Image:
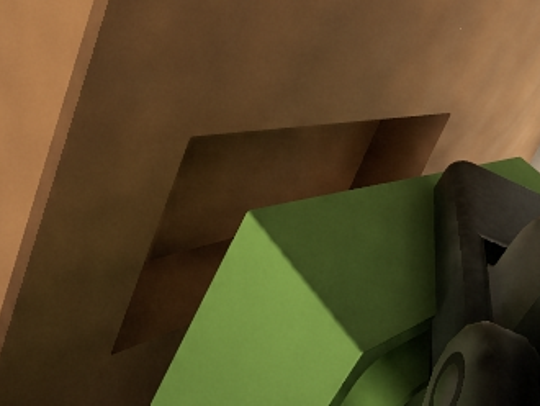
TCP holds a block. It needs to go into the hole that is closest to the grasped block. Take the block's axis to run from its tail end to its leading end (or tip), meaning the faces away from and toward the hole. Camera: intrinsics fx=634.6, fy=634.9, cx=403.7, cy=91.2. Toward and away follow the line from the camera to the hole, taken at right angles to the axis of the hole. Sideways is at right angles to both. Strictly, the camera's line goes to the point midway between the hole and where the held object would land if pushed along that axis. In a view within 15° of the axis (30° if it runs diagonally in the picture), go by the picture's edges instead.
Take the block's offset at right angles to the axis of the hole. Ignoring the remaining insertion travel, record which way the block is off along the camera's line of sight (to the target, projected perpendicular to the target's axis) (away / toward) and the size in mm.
Toward, 2 mm

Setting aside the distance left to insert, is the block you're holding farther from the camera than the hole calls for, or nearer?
Nearer

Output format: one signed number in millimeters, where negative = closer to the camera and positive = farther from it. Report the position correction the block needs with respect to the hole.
2

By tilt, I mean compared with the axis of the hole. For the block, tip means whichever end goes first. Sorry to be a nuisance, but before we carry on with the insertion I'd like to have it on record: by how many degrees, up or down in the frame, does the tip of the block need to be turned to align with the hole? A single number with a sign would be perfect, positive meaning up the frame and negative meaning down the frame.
-7.5°

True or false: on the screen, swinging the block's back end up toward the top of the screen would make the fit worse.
False

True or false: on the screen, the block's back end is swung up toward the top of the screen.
False

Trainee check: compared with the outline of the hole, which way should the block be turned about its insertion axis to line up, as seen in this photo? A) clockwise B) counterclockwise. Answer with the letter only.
A
